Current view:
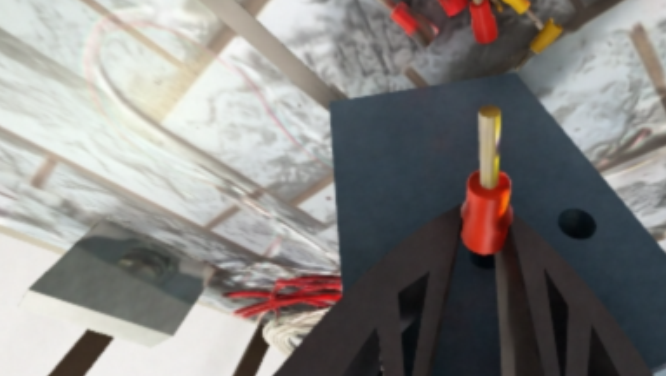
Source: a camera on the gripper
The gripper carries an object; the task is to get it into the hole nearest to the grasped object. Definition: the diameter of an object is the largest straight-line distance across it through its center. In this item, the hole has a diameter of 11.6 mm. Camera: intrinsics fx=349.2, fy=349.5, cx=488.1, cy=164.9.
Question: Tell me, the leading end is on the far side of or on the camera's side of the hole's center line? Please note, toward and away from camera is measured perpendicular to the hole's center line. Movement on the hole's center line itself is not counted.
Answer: camera's side
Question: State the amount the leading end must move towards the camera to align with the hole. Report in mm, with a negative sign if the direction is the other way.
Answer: -9.8
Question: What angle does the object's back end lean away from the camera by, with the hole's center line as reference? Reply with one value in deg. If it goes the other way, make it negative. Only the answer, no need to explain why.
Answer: 0
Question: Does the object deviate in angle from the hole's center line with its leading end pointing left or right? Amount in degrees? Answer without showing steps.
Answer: left, 1 deg
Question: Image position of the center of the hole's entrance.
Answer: (487, 250)
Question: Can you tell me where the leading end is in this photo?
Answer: (485, 234)
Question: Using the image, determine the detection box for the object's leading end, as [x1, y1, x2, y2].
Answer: [461, 215, 509, 255]
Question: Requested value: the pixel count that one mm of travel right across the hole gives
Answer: 3.5
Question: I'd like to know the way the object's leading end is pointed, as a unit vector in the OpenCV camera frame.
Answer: [-0.05, 0.72, 0.69]
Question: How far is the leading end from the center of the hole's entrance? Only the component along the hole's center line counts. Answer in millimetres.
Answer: 21.5 mm
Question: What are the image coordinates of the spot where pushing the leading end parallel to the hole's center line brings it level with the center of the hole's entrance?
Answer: (483, 282)
